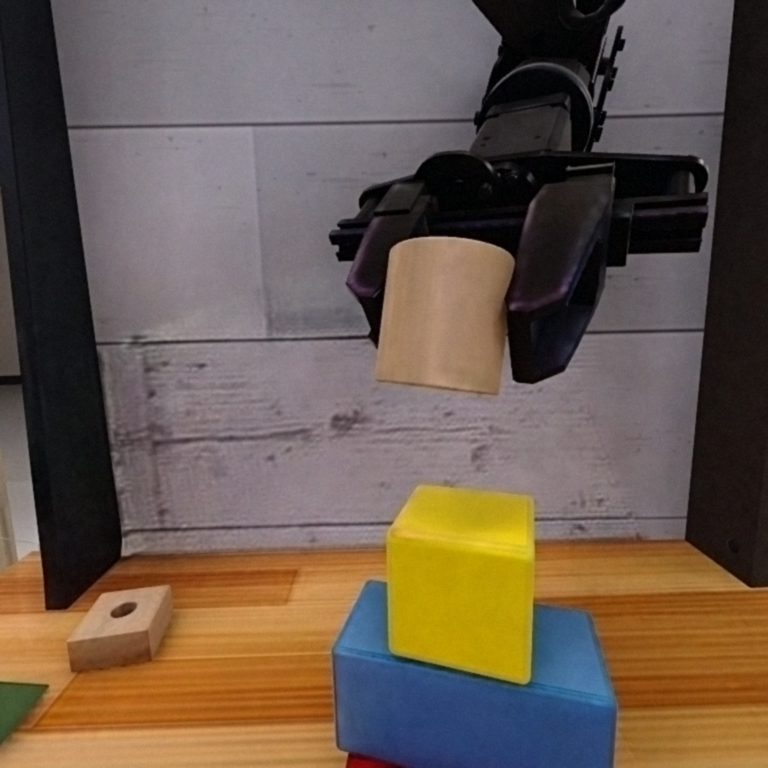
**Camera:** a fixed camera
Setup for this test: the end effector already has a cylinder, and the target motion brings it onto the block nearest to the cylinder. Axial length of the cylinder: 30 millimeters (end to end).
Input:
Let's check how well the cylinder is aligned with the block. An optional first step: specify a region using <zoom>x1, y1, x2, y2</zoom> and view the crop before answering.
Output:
<zoom>220, 210, 660, 650</zoom>
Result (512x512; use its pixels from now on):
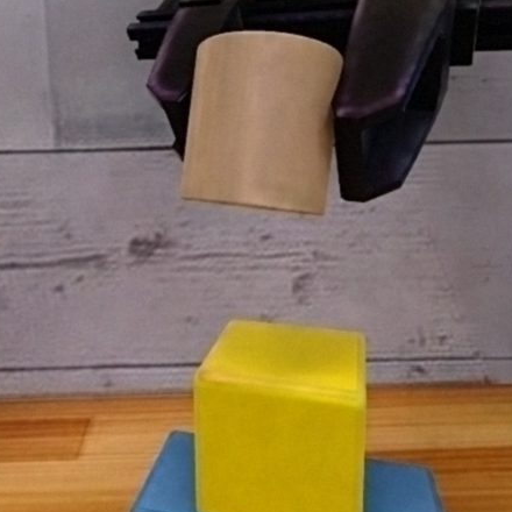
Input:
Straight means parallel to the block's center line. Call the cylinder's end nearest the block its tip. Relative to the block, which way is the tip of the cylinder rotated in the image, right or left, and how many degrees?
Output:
Left, 7 degrees
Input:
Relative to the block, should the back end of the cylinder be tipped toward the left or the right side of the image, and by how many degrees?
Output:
Toward the left side, 7 degrees
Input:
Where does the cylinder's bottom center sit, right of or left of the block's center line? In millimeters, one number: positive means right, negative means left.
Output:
-6.9
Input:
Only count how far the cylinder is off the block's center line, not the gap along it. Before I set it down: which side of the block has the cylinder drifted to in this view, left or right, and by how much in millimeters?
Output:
Left, 6.9 millimeters
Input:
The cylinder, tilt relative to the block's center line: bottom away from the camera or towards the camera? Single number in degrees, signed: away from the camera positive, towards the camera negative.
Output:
-11
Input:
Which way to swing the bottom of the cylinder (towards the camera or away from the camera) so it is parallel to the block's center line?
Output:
away
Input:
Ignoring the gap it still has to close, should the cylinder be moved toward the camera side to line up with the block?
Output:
Yes
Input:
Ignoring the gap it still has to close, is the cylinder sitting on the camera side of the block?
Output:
No
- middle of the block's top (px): (285, 350)
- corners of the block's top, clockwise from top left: (229, 316), (365, 330), (366, 398), (191, 373)
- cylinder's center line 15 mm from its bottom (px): (259, 131)
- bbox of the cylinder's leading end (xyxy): [179, 198, 324, 216]
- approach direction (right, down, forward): [0.02, 0.99, 0.16]
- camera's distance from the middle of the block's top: 10.7 cm
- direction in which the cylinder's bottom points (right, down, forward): [-0.12, 0.99, -0.01]
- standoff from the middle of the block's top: 28.4 mm
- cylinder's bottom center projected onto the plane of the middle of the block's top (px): (251, 344)
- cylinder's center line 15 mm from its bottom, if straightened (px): (250, 130)
